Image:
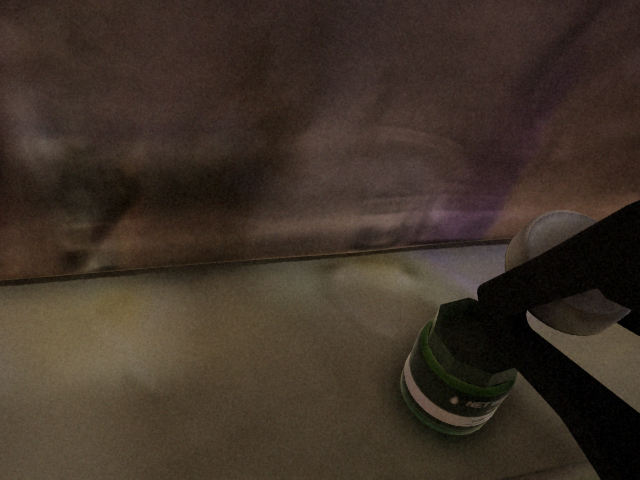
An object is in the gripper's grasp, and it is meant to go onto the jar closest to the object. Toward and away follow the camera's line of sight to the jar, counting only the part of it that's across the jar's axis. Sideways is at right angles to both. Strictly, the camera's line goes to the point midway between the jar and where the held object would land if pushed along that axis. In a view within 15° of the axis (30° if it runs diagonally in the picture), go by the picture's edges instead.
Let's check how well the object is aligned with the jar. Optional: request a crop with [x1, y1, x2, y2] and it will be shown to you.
[310, 140, 640, 470]
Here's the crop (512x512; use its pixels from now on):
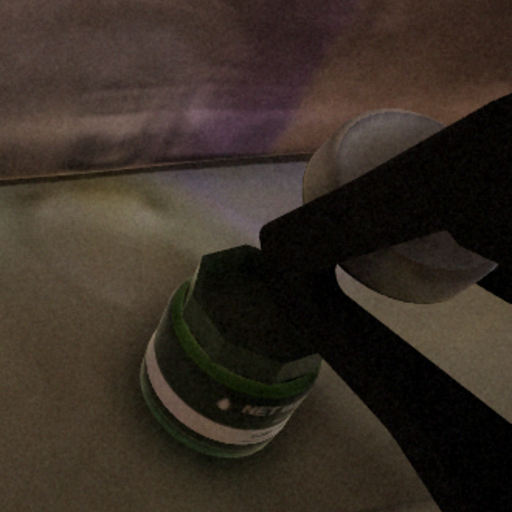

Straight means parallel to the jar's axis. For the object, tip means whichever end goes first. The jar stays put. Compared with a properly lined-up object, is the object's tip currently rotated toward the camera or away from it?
The tip is rotated 12° away from the camera.

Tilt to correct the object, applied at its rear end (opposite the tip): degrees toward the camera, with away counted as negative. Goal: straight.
-12°

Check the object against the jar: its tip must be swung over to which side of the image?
Right

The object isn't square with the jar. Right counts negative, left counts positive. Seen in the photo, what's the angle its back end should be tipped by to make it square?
8°

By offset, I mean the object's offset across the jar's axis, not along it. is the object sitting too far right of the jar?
yes

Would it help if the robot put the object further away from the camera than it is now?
No

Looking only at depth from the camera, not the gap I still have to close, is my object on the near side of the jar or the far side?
It's on the far side.
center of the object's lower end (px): [391, 215]
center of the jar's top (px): [264, 300]
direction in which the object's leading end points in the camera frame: [-0.18, 0.54, 0.82]
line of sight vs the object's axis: 44 deg
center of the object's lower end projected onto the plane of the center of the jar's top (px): [339, 295]
